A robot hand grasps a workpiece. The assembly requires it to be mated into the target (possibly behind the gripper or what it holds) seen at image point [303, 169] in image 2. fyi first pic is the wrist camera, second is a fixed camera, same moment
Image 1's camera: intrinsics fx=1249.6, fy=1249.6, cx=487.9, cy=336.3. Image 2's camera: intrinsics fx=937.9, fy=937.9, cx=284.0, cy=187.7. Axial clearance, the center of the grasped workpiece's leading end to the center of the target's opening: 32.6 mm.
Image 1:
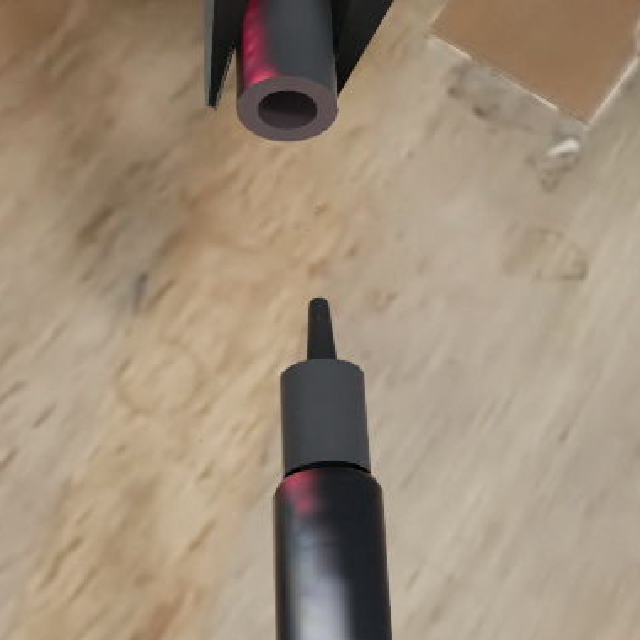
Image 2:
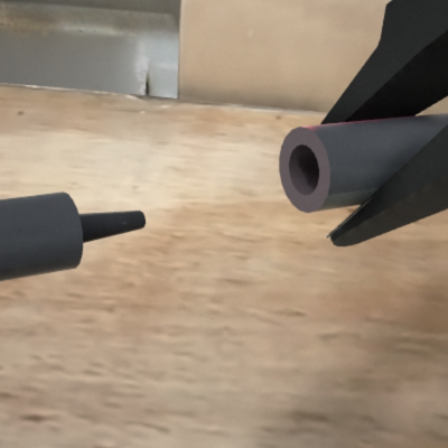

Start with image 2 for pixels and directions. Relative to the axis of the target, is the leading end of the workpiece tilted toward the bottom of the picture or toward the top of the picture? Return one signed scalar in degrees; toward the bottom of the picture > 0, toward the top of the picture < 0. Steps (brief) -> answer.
Leading end at (142, 219)
10 mm back along its center line: (82, 228)
If it were straight, that would be at (82, 228)
The difference has a component of 0.2 px toward the bottom of the picture
At about 6.61 px/mm, that's 0.2 / 6.61 = 0.0 mm
Its back end leans asin(0.0 / 10) = 0° that way
Final answer: 0
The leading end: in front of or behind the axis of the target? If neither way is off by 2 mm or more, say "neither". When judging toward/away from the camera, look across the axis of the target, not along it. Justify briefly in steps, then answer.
Image 2: leading end at (142, 219), target at (303, 169)
Image 1: leading end at (318, 301), target at (287, 110)
Let g be the gap along the axis, d the offset away from image 2's camera, and s the offset downward in image 2
s ≈ 4.6 mm
In image 2 it looks 26.1 mm out along the axis: 0.81 g + 0.58 d - 0.01 s = 26.1
In image 1 it looks 3.2 mm across the axis (right is positive): -0.79 d + 0.61 s = 3.2
Solving: g = 32.6 mm, d = -0.5 mm
Final answer: neither
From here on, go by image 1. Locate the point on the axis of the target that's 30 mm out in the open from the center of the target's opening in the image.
(294, 274)
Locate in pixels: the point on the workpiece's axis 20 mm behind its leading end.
(324, 428)
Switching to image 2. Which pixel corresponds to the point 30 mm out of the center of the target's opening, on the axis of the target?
(152, 188)
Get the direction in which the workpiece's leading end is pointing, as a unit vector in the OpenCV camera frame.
[0.82, -0.12, 0.56]
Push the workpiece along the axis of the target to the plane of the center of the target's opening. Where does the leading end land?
(308, 195)
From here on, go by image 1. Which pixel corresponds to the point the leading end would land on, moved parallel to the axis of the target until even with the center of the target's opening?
(308, 123)
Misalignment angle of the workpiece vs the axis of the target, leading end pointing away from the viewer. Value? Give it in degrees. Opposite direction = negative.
-1
